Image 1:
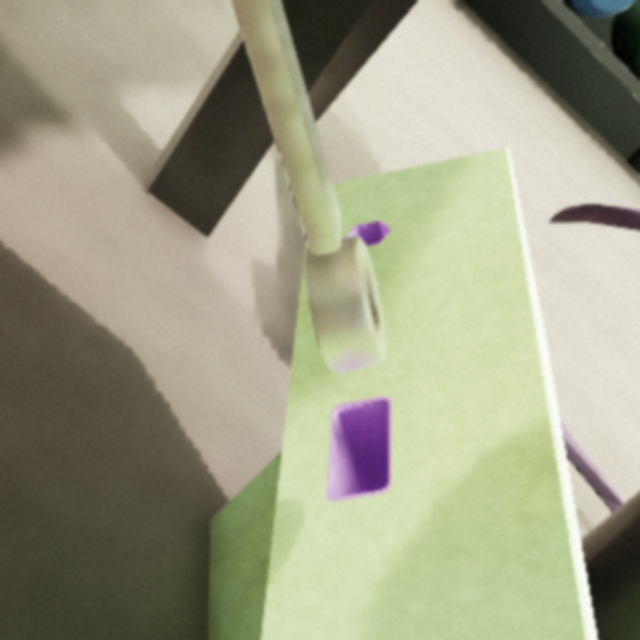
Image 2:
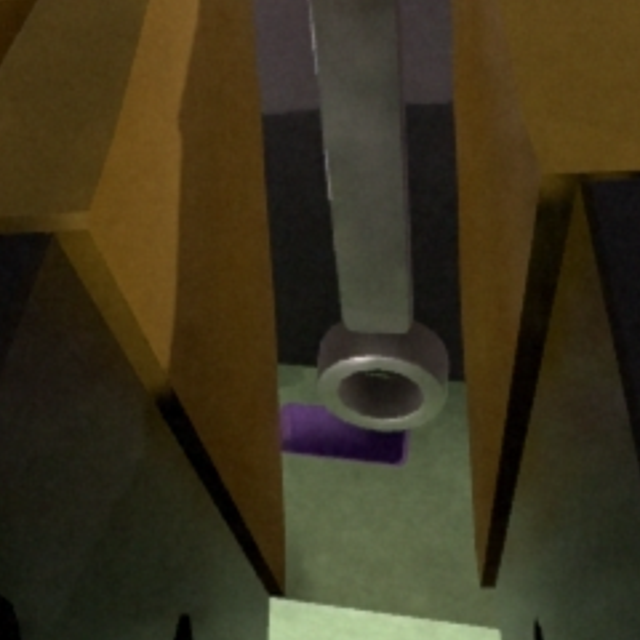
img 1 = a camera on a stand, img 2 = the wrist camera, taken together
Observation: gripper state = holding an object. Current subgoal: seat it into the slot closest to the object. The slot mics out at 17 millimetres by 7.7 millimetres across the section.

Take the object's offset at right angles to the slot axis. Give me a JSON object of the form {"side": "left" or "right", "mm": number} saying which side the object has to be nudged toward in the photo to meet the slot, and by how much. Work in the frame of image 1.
{"side": "left", "mm": 3.9}
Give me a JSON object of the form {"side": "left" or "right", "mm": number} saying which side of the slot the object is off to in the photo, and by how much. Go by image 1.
{"side": "right", "mm": 3.9}
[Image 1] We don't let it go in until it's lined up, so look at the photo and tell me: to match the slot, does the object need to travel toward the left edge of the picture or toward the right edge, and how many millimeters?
Toward the left edge, 3.9 mm
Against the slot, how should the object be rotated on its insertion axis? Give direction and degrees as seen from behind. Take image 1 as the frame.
Clockwise 2.2°
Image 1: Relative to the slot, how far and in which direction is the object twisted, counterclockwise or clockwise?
It's twisted 2.2° counterclockwise.
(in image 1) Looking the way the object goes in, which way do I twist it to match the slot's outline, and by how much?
Clockwise, 2.2°
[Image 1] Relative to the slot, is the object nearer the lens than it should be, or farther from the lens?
Farther
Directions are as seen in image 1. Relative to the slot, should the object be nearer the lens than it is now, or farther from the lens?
Nearer
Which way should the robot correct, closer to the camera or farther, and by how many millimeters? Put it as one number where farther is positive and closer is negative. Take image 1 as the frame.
-5.4 mm
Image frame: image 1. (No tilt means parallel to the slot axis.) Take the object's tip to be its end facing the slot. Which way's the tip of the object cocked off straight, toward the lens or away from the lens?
Away
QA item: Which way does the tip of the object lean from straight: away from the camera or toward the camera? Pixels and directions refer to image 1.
The tip leans 2.1° away from the camera.
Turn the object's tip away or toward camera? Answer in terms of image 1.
toward
